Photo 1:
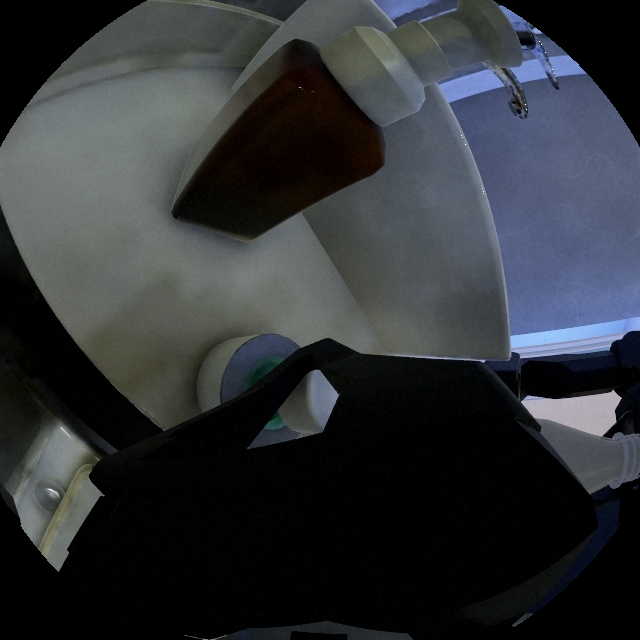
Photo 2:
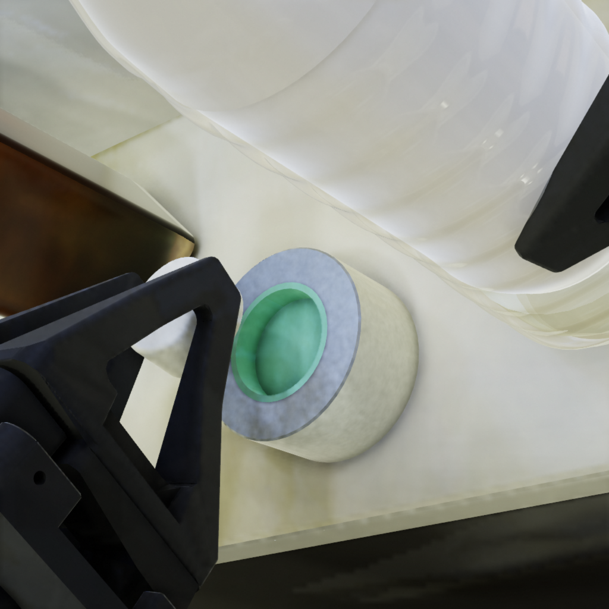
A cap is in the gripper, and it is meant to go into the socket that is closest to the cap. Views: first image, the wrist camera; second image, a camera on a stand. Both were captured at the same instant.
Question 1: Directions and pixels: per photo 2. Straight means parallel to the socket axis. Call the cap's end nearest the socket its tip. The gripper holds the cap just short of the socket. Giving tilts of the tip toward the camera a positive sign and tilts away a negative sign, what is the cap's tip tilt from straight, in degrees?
+5°

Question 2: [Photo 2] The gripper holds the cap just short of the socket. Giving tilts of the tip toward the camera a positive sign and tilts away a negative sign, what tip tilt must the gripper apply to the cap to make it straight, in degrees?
-5°

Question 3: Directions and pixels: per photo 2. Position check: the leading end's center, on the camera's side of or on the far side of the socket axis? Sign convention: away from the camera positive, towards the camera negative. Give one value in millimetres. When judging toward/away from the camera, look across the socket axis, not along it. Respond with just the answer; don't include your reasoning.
3.9

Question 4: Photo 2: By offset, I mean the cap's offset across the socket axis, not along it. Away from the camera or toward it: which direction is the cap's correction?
Toward the camera.

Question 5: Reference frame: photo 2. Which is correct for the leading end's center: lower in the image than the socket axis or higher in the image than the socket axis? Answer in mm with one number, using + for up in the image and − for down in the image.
-5.6
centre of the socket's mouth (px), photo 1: [275, 393]
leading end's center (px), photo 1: [301, 394]
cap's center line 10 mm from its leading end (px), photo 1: [321, 393]
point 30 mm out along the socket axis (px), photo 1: [320, 399]
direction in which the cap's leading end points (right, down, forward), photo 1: [-0.82, 0.23, 0.52]
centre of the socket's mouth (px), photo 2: [277, 341]
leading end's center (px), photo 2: [201, 329]
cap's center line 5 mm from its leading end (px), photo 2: [189, 320]
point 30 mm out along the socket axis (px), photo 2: [206, 309]
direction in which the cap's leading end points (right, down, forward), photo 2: [0.60, 0.49, 0.63]
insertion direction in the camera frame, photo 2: [0.62, 0.32, 0.72]
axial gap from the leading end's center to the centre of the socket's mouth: 25.4 mm
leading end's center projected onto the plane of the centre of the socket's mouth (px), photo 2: [261, 354]
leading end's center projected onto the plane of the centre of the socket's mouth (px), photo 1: [264, 389]
